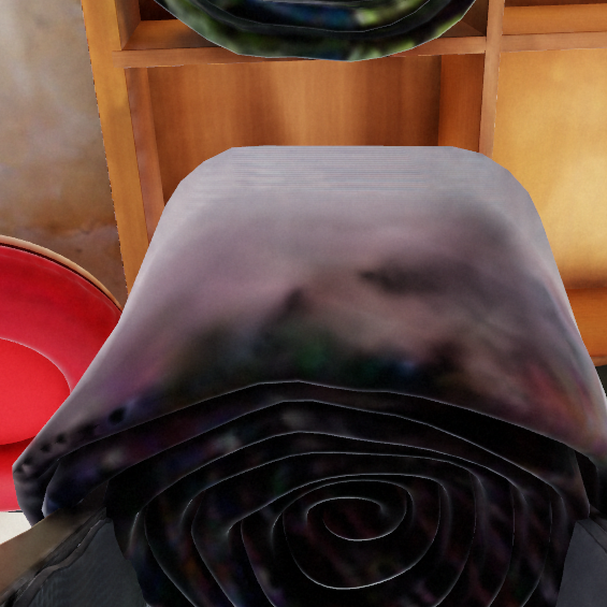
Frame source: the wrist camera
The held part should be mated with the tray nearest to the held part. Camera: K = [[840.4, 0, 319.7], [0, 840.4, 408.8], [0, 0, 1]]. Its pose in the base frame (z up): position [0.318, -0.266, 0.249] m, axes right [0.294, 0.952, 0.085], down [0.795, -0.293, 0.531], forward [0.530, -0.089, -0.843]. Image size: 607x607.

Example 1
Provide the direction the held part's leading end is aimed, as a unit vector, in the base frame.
[-0.10, 0.16, -0.98]
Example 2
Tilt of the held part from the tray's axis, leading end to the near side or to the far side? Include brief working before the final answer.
Leading end at [346, 321]
50 mm back along its center line: [341, 485]
If it were straight, that would be at [379, 452]
The difference has a component of 27.3 px to the far side
At about 4.68 px/mm, that's 27.3 / 4.68 = 5.8 mm
Its back end leans asin(5.8 / 50) = 7° that way, so its leading end points to the near side
=> near side
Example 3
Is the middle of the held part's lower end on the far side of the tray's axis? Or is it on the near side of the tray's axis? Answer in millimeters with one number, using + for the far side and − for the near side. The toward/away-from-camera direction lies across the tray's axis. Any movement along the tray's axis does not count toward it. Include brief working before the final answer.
Leading end at [346, 321], tray at [313, 233]
Gap along the axis ≈ 34.2 mm
Pushed straight in, it lands at [331, 261]
Its miss has a component of 31.7 px to the far side
Scale that way ≈ 3.77 px/mm
Offset = 31.7 / 3.77 = 8.4 mm
=> 8.4
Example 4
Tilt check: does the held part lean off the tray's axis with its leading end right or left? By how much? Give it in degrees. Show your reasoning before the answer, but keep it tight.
Leading end at [346, 321]
50 mm back along its center line: [341, 485]
If it were straight, that would be at [379, 452]
The difference has a component of 44.9 px left
At about 5.84 px/mm, that's 44.9 / 5.84 = 7.7 mm
Its back end leans asin(7.7 / 50) = 9° that way, so its leading end points right
=> right, 9°
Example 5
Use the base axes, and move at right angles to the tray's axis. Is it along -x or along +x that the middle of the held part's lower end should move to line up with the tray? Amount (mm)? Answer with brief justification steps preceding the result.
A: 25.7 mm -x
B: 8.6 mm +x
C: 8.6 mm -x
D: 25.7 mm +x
Move right ≈ -2.7 mm, along [0.08, 1.00, 0.00]
Move to the far side ≈ -8.4 mm, along [1.00, -0.08, 0.00]
x: -2.7 × 0.08 + -8.4 × 1.0 = -8.6 mm
=> C
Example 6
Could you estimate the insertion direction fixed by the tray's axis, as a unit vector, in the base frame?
[0.00, 0.00, -1.00]
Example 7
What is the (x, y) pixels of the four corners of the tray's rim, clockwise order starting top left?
[123, 66], [489, 51], [464, 366], [167, 384]
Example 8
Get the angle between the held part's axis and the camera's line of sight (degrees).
35°
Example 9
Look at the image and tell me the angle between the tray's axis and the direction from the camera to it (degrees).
21°
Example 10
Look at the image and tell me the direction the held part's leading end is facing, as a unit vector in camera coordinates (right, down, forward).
[0.04, -0.65, 0.76]
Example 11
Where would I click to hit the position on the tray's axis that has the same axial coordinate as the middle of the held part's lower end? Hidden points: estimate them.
[326, 290]
